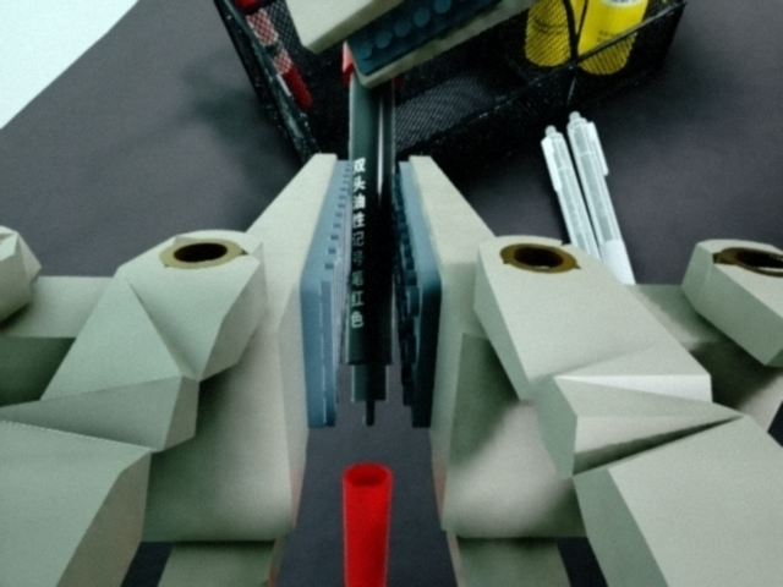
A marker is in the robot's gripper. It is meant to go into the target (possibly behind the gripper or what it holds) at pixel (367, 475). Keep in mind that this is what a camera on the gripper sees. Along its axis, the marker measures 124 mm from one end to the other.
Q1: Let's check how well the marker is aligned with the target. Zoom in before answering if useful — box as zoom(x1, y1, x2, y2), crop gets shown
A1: zoom(210, 277, 520, 587)
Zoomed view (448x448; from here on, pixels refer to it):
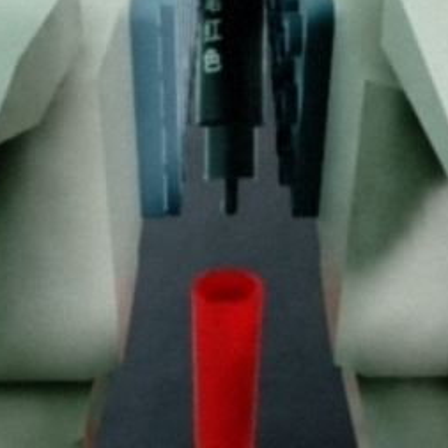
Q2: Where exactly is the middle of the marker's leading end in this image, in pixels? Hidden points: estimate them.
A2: (230, 216)
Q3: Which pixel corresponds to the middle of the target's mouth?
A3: (227, 286)
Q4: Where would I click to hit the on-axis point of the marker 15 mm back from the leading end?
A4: (231, 99)
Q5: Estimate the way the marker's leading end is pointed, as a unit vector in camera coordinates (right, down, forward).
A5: [0.00, 0.96, -0.27]
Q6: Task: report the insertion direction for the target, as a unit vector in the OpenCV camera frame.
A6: [-0.02, 0.99, 0.15]
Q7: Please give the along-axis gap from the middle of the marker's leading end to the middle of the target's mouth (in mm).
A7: 12.9
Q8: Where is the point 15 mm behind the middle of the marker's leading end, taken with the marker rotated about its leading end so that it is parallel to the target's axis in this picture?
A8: (232, 101)
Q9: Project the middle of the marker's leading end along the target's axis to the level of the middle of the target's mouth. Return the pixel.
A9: (228, 310)
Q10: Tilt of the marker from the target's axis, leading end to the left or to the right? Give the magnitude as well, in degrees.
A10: 1 degree right
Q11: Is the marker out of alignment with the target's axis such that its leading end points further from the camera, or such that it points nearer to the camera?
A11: nearer
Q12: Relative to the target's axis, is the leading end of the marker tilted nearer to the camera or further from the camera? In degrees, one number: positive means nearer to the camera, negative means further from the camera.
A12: 25
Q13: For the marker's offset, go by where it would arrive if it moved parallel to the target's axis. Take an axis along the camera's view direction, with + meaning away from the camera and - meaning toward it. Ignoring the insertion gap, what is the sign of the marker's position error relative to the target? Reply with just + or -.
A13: -
